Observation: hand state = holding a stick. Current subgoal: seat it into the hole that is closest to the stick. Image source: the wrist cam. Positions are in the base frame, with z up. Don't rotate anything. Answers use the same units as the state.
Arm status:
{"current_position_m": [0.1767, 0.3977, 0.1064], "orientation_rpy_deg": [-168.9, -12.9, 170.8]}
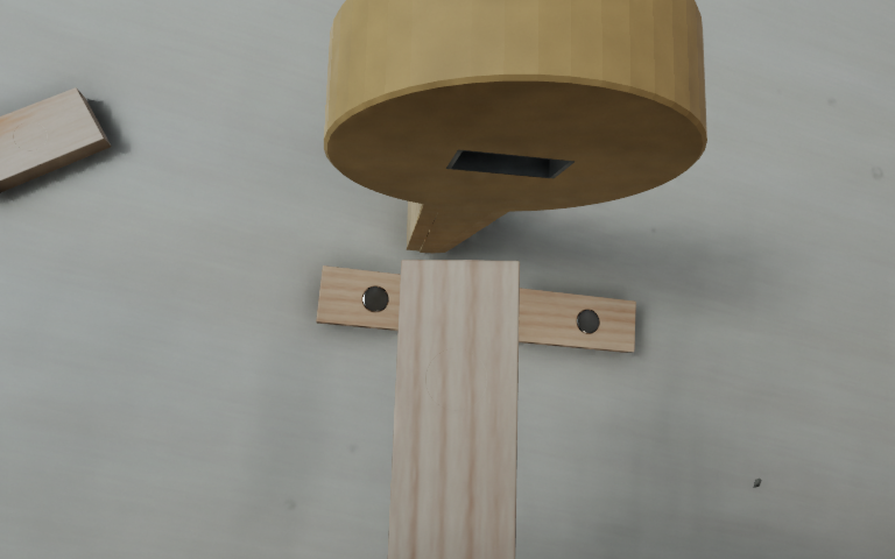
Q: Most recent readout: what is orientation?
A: [-168.9, -12.9, 170.8]
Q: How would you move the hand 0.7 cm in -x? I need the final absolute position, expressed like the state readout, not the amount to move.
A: [0.1697, 0.3977, 0.1064]
